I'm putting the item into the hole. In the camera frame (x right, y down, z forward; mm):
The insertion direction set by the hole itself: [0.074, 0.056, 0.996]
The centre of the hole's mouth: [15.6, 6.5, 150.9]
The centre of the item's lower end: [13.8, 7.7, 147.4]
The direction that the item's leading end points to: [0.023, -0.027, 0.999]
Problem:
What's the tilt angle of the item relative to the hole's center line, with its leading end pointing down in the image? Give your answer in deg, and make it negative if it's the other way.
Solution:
-5
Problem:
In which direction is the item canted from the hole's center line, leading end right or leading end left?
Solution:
Left
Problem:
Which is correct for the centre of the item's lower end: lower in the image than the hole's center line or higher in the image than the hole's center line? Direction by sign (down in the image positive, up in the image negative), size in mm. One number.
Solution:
1.3
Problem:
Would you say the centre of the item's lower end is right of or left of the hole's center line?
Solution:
Left
